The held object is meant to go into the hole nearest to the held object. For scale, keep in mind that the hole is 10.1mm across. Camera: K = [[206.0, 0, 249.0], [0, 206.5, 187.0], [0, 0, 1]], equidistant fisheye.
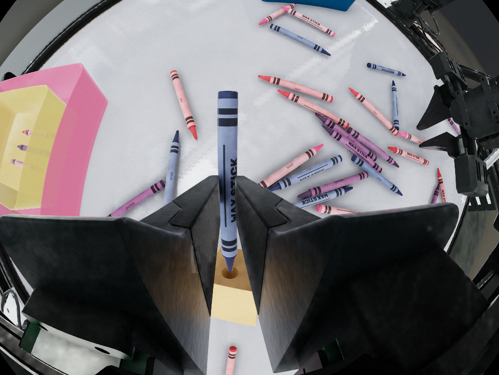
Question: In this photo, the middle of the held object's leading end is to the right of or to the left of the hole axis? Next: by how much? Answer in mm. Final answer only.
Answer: 0.2 mm right
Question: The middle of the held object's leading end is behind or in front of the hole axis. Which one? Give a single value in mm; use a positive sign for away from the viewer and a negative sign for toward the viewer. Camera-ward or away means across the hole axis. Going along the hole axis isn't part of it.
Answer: -2.5
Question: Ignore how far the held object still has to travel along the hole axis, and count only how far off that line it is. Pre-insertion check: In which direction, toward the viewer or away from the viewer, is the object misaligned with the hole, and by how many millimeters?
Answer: Toward the viewer, 2.5 mm
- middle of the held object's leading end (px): (230,270)
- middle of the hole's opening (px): (230,272)
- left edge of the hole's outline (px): (221,272)
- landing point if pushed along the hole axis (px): (230,275)
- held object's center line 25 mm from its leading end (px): (228,236)
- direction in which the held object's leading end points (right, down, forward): [-0.03, 0.92, 0.39]
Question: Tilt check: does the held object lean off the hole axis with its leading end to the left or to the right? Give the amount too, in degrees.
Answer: 0°
